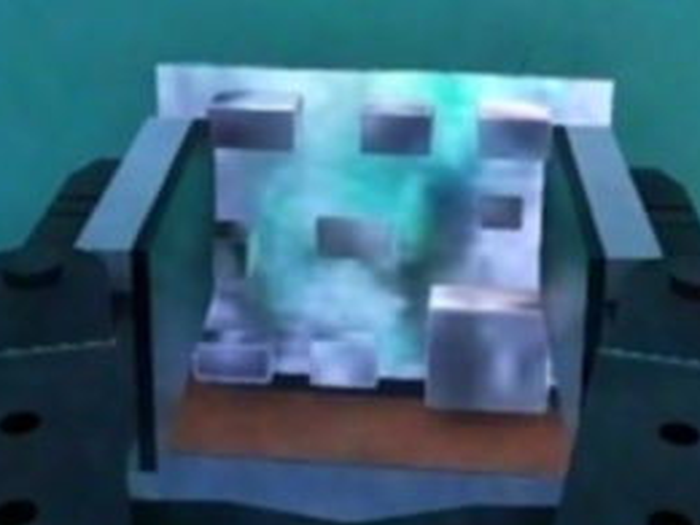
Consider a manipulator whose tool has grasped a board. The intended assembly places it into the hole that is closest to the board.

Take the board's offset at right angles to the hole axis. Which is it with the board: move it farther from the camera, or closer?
Move it farther from the camera, 8 mm.
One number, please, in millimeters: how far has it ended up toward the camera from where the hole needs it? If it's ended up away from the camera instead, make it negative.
+8 mm
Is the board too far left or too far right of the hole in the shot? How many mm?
Left, 3 mm
